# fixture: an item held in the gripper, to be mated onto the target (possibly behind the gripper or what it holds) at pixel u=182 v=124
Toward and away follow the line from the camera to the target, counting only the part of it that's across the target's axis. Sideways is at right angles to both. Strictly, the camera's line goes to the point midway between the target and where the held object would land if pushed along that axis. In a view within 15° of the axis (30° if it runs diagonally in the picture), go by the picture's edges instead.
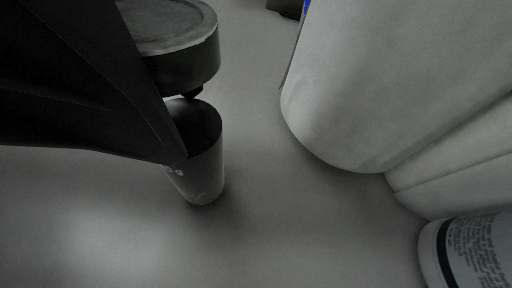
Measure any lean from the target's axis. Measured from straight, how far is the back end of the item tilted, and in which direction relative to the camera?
4°, away from the camera

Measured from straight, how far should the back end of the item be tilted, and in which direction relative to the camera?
4°, toward the camera
